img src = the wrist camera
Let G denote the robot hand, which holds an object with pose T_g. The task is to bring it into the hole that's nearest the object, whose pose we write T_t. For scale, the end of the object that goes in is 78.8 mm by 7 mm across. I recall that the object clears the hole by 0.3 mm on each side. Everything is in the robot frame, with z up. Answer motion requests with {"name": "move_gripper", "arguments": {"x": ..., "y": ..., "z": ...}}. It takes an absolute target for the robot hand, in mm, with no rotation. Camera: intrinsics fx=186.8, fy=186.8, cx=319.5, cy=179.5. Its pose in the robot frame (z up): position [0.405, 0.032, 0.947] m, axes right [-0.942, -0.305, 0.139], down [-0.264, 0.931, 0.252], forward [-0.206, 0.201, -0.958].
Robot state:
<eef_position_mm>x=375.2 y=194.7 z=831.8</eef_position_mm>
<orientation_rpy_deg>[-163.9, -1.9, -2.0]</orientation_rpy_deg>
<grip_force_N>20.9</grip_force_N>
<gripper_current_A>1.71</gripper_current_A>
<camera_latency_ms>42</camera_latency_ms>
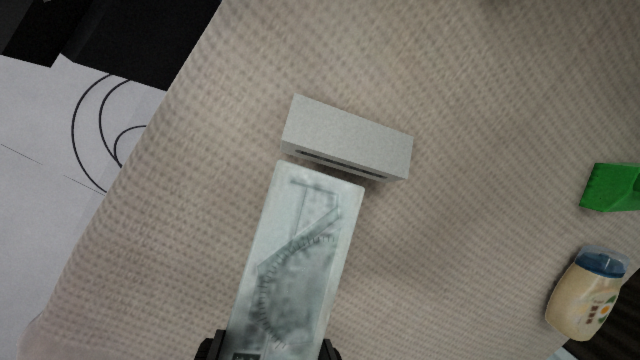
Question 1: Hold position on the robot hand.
{"name": "move_gripper", "arguments": {"x": 375.2, "y": 194.7, "z": 831.8}}
